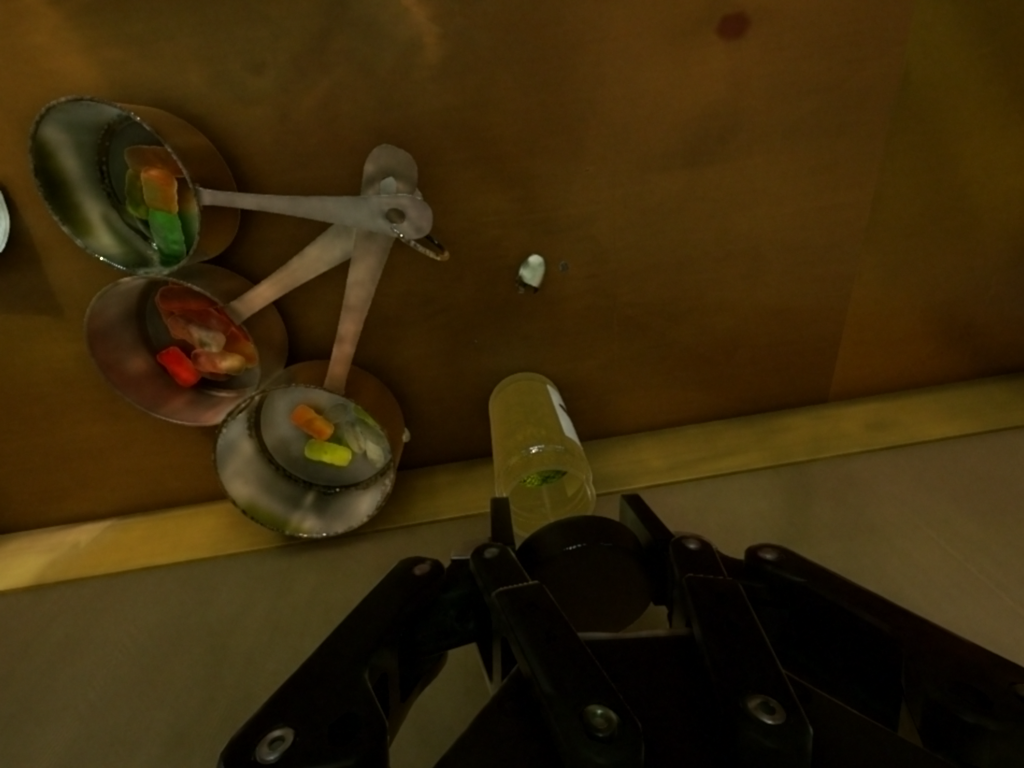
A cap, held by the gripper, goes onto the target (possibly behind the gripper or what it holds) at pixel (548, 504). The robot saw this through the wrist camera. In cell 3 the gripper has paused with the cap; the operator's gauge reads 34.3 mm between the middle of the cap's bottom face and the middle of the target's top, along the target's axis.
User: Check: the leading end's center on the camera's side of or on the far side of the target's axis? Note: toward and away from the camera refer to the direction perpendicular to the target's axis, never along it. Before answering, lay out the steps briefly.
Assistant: Leading end at (576, 566), target at (548, 504)
Gap along the axis ≈ 34.3 mm
Pushed straight on, it lands at (557, 496)
Its miss has a component of 5.6 px towards the camera
Scale that way ≈ 1.93 px/mm
Offset = 5.6 / 1.93 = 2.9 mm
So: Camera's side
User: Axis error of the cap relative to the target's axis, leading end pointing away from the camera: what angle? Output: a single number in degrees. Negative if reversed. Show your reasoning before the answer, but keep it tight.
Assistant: If it were straight, the cap would be seen about 50° from end-on
It's seen about 50° from end-on
Its back end leans 50 - 50 = 0°
So: 0
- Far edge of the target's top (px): (557, 538)
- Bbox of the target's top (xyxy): [501, 465, 596, 539]
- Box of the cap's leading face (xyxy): [509, 514, 642, 611]
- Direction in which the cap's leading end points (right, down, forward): [-0.09, -0.43, 0.90]
